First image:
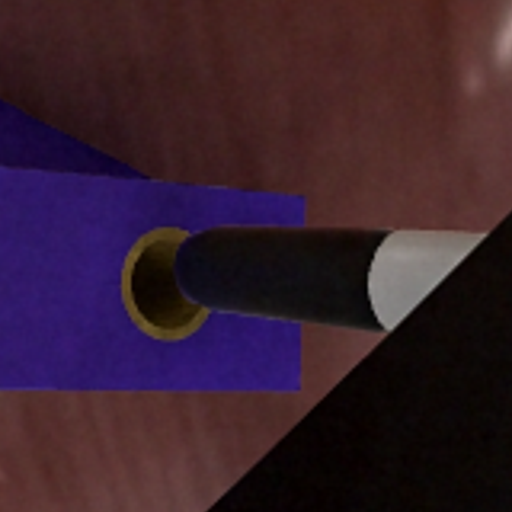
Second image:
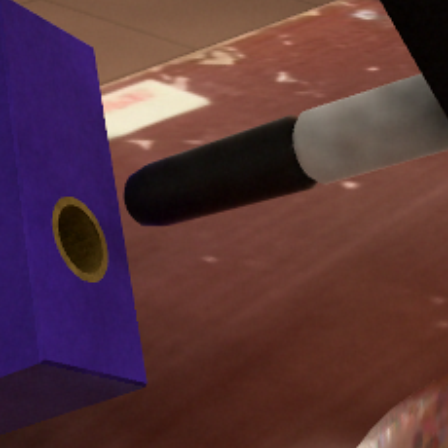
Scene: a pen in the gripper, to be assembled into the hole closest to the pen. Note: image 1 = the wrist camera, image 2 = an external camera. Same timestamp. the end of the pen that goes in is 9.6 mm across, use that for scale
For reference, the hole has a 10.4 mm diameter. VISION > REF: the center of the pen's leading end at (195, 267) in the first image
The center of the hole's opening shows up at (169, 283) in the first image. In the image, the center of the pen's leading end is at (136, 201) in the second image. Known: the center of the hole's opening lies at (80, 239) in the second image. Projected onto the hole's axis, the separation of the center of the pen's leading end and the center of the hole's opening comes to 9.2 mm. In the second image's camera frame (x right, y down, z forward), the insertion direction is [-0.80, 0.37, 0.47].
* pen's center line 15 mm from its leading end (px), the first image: (294, 273)
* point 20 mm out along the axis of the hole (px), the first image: (277, 282)
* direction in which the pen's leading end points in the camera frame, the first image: [-0.62, -0.11, 0.78]
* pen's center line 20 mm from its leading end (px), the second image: (255, 165)
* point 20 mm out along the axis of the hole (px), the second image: (196, 190)
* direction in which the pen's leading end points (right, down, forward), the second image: [-0.78, 0.27, 0.56]
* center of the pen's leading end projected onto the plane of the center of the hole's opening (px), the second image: (84, 223)
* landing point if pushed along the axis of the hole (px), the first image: (148, 268)
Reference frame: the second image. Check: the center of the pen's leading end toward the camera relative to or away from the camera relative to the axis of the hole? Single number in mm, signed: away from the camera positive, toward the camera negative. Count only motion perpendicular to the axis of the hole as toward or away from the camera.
2.7
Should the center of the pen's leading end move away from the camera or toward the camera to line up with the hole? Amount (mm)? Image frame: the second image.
2.7 mm toward
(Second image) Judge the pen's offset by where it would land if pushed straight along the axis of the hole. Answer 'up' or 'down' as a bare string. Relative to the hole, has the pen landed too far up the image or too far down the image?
up
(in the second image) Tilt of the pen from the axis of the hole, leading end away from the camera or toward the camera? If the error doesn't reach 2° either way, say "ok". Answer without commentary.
away
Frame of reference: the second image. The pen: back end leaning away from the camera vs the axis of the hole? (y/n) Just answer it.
no
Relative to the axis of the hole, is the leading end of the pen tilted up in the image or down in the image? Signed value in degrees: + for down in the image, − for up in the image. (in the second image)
-5
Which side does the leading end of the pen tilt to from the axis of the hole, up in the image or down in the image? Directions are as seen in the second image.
up
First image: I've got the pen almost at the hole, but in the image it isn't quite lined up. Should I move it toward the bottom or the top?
bottom
